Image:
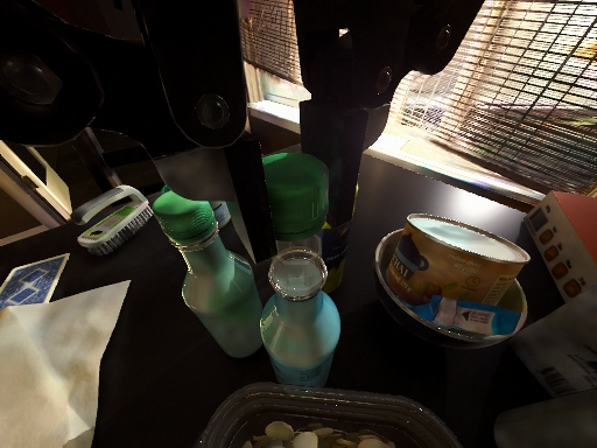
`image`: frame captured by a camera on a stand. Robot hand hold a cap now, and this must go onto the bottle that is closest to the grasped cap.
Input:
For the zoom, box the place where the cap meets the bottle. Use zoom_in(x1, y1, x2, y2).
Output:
zoom_in(200, 120, 370, 290)
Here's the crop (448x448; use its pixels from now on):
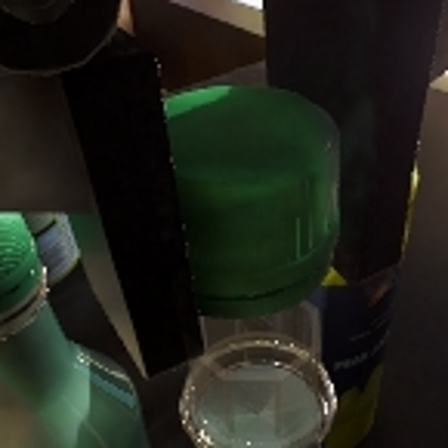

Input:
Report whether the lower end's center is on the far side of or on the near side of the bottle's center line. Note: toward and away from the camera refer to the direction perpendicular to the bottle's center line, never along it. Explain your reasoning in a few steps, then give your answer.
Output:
Lower end at (240,254), bottle at (254,328)
Gap along the axis ≈ 12.9 mm
Pushed straight on, it lands at (245,319)
Its miss has a component of 9.1 px to the far side
Scale that way ≈ 4.86 px/mm
Offset = 9.1 / 4.86 = 1.9 mm
Final answer: Far side

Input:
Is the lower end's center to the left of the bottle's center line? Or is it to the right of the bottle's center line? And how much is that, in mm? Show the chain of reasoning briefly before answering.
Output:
Lower end at (240,254), bottle at (254,328)
Gap along the axis ≈ 12.9 mm
Pushed straight on, it lands at (245,319)
Its miss has a component of 8.8 px left
Scale that way ≈ 6.67 px/mm
Offset = 8.8 / 6.67 = 1.3 mm
Final answer: Left, 1.3 mm

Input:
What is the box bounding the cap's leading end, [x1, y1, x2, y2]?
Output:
[149, 202, 331, 320]

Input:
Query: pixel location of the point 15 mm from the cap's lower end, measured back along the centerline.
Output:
(232,157)

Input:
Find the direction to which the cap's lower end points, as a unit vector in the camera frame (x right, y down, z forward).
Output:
[0.04, 0.74, 0.67]

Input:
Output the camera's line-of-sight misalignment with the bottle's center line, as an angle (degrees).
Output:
43°

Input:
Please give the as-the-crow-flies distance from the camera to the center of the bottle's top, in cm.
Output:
8.4 cm

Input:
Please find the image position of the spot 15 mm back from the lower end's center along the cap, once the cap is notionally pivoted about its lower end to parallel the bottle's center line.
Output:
(233,157)

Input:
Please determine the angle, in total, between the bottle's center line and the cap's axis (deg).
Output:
1°
